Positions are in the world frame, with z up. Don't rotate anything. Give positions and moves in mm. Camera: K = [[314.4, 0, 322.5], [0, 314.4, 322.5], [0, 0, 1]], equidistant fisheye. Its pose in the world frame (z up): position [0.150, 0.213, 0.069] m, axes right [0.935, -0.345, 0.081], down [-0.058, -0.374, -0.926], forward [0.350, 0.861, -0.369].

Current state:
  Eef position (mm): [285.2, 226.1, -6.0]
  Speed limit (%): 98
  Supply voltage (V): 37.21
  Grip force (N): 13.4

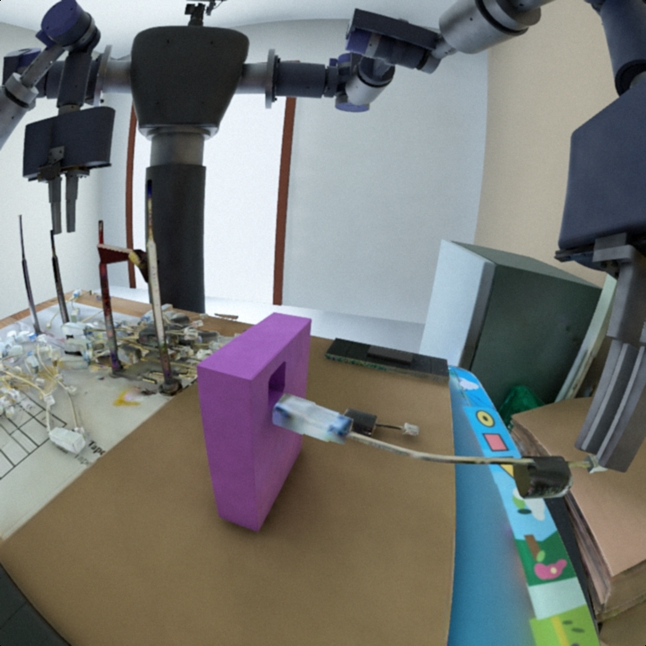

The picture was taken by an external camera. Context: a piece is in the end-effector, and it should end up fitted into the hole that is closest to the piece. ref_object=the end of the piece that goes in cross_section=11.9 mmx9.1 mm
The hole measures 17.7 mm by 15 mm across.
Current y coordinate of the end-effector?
226.1 mm
